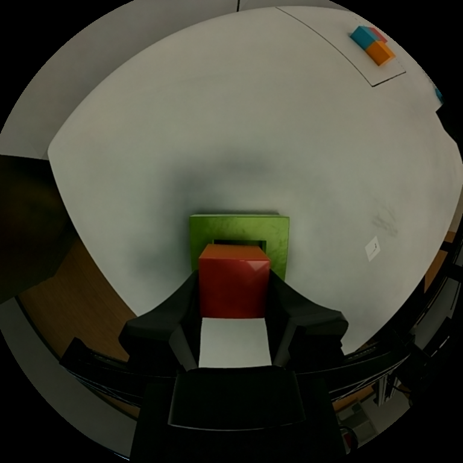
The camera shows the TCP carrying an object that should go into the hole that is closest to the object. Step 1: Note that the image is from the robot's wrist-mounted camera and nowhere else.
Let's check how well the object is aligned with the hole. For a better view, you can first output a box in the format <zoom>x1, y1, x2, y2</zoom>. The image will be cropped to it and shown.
<zoom>170, 200, 290, 320</zoom>
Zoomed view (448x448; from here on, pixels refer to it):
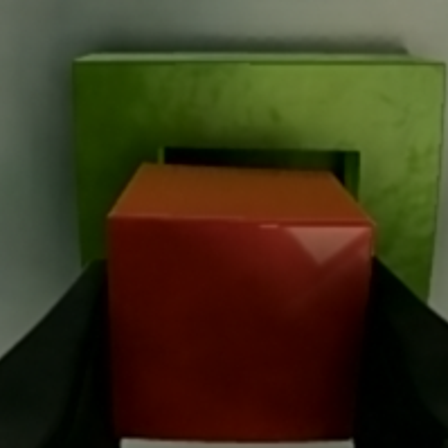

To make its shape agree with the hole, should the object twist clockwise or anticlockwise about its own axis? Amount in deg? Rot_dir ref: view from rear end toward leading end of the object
2° anticlockwise

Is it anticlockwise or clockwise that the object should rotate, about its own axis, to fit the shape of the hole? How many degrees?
2° anticlockwise

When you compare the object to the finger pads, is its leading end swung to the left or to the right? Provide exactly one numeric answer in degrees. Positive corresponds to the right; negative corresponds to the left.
0

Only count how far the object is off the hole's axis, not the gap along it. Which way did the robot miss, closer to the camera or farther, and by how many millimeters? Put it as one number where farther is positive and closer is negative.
-1 mm

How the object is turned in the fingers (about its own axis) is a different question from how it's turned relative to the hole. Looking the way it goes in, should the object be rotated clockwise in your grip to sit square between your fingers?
No

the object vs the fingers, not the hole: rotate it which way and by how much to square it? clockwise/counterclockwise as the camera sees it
counterclockwise, 3°

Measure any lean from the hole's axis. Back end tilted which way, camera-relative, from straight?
Toward the camera.

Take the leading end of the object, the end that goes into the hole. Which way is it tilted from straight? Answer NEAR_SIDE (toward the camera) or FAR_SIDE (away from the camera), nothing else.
FAR_SIDE
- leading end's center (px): (233, 258)
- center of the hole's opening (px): (258, 244)
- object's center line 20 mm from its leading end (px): (235, 293)
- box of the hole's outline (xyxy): [156, 146, 360, 332]
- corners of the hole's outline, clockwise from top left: (156, 147), (360, 146), (349, 329), (162, 332)
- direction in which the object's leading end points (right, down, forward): [-0.01, -0.11, 0.99]
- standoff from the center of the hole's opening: 9 mm
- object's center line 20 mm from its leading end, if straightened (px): (237, 297)
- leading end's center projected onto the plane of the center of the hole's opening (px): (232, 244)
